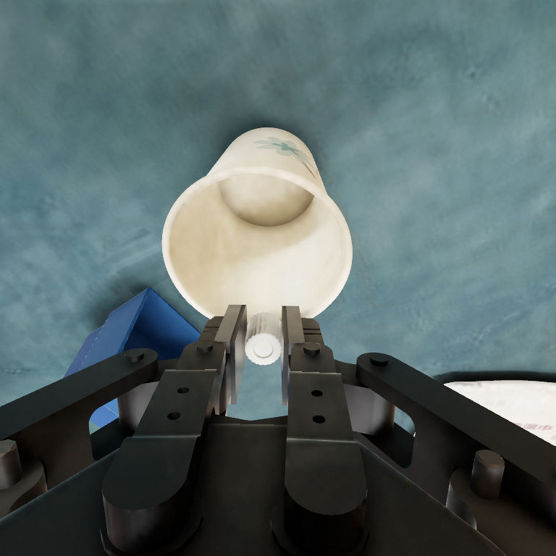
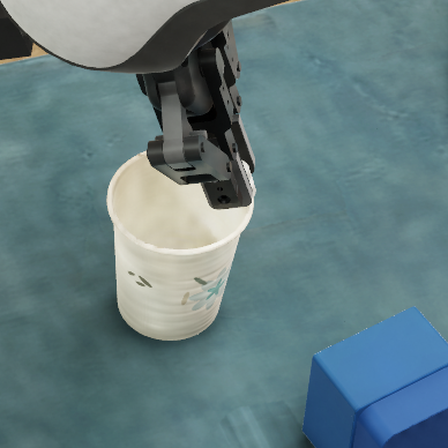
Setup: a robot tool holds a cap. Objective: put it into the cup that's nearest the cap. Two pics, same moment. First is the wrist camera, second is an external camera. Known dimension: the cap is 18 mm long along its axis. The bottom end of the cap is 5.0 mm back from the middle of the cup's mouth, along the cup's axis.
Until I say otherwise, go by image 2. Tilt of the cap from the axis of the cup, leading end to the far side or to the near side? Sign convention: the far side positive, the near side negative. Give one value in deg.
0
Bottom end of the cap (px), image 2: x=241, y=193
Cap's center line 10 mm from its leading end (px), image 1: x=263, y=339
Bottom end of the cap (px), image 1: x=264, y=327
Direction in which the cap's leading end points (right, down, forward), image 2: [0.16, 0.69, 0.71]
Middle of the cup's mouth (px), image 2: x=180, y=199

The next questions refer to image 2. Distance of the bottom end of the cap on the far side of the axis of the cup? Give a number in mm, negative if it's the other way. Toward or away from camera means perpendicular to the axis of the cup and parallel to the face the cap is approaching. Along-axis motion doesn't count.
3
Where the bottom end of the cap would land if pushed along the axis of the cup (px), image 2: x=240, y=200
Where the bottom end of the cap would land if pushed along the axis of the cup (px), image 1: x=265, y=320
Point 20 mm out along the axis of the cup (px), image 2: x=182, y=172

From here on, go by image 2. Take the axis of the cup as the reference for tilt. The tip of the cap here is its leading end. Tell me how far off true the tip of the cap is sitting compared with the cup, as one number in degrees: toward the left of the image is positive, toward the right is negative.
-14°

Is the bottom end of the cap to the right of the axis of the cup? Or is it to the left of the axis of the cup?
Right
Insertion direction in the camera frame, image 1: [0.01, -0.56, 0.83]
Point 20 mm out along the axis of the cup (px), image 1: x=254, y=290
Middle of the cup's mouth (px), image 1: x=257, y=260
